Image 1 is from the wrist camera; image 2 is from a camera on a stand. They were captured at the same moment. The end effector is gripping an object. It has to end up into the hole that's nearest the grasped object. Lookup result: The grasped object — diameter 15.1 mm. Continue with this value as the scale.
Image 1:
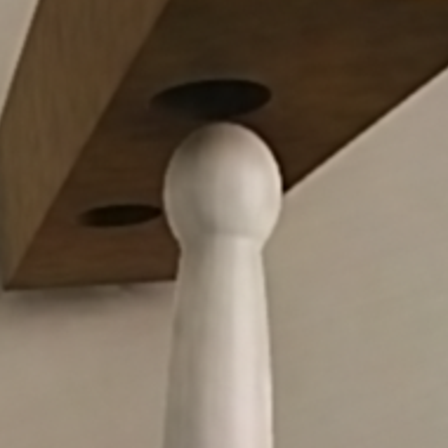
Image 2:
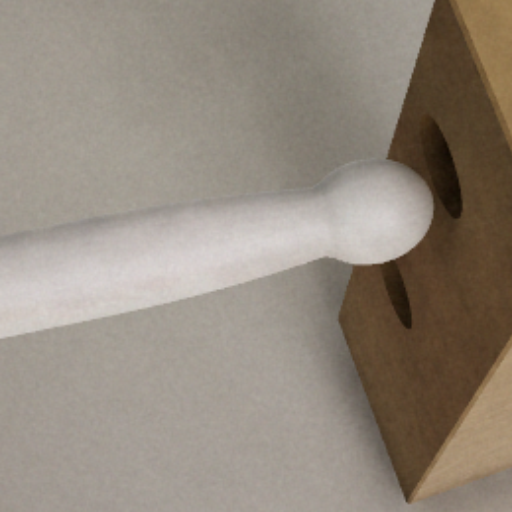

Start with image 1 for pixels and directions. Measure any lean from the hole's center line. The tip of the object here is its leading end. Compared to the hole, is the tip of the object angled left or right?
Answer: Right.

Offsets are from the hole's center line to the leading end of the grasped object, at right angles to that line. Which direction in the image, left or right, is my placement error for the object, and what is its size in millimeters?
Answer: Right, 2 mm

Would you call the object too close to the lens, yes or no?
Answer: No

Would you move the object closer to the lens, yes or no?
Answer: Yes
